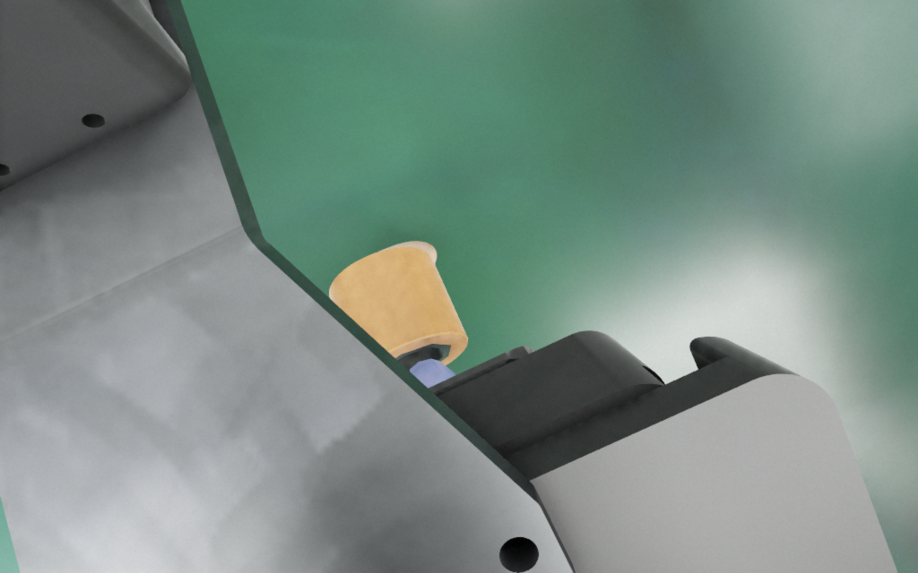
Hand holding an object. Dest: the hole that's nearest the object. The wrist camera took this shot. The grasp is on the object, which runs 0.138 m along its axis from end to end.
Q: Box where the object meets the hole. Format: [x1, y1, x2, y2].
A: [350, 310, 500, 460]
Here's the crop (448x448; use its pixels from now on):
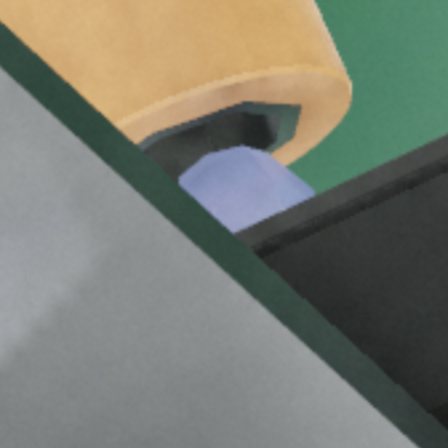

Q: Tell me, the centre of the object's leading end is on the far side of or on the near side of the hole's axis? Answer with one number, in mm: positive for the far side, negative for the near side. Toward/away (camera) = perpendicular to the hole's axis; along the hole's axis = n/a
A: 1.7

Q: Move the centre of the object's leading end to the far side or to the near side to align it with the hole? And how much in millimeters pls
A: 1.7 mm to the near side

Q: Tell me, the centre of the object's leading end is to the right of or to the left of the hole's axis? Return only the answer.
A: right

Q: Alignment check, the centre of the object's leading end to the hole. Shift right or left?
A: left

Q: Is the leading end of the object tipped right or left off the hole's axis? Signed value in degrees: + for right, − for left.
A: 3

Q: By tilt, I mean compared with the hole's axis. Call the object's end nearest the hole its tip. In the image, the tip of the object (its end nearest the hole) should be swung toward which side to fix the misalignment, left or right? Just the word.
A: left

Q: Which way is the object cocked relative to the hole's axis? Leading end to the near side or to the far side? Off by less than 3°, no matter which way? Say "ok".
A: far side

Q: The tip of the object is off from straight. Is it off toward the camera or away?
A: away
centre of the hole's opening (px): (194, 158)
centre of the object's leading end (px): (224, 174)
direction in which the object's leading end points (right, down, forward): [-0.31, -0.72, 0.61]
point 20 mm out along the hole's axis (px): (267, 344)
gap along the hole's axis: 2.3 mm
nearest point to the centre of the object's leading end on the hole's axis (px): (202, 178)
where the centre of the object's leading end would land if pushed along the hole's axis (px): (216, 154)
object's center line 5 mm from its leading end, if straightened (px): (242, 219)
